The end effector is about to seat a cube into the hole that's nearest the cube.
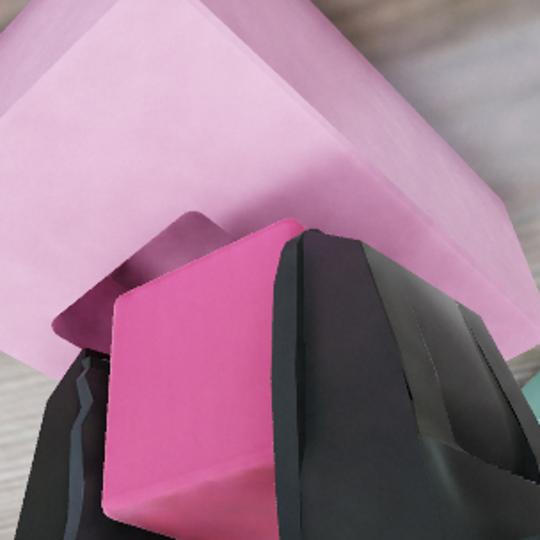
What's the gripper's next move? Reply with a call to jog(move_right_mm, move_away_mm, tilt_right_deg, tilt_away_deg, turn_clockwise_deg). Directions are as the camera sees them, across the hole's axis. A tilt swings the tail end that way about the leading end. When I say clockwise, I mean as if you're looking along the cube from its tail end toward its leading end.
jog(-9.1, 9.0, -1, -12, -7)
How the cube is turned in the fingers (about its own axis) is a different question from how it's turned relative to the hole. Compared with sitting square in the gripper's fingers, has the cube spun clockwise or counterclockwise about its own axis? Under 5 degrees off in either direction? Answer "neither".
clockwise
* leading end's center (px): (262, 304)
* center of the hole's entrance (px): (198, 326)
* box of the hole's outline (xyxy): [40, 206, 353, 418]
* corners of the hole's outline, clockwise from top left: (40, 325), (193, 206), (353, 326), (203, 418)
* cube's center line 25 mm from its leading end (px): (273, 483)
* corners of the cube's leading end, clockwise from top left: (104, 295), (292, 209), (410, 312), (241, 374)
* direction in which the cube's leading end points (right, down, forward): [-0.05, -0.83, 0.56]
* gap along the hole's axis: 4.3 mm
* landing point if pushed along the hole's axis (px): (261, 281)
